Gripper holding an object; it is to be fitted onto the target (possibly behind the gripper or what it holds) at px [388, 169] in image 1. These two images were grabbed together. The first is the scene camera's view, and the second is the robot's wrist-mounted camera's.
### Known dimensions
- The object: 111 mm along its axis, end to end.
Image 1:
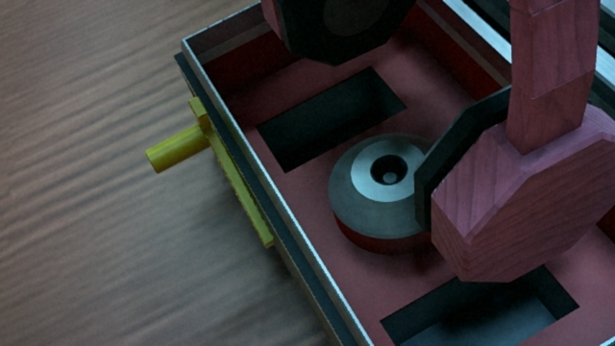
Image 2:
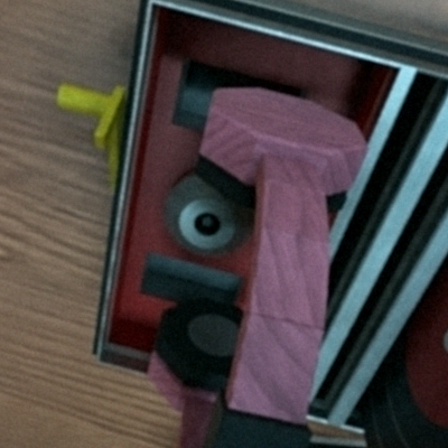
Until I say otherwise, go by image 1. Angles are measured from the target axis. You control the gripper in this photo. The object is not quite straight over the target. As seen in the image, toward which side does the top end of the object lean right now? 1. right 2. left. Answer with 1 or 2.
1
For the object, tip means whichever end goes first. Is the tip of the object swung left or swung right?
It's swung left.
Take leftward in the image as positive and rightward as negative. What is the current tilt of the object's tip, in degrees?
3.5°
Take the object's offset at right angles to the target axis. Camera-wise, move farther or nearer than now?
Nearer
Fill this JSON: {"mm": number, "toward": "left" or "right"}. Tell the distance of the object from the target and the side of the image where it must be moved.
{"mm": 10, "toward": "left"}
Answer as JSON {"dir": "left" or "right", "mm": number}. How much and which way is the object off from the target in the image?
{"dir": "right", "mm": 10}
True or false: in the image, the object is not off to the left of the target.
True
